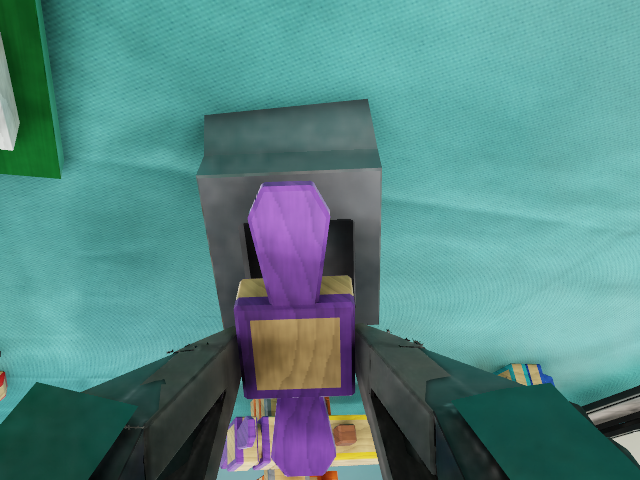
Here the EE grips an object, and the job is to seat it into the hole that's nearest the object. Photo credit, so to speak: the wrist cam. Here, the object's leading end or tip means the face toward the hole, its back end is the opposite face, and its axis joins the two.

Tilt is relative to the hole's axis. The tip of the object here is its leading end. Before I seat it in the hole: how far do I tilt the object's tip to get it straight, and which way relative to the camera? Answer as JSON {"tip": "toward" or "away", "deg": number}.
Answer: {"tip": "toward", "deg": 6}
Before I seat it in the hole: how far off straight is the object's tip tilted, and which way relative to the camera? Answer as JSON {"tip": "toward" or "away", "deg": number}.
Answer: {"tip": "away", "deg": 6}
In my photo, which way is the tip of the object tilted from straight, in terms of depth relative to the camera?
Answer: Away from the camera
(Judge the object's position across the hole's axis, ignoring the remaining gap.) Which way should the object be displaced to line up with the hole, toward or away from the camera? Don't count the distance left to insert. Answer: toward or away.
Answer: toward
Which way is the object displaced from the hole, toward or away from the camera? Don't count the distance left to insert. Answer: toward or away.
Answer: away
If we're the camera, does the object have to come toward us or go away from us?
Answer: toward us
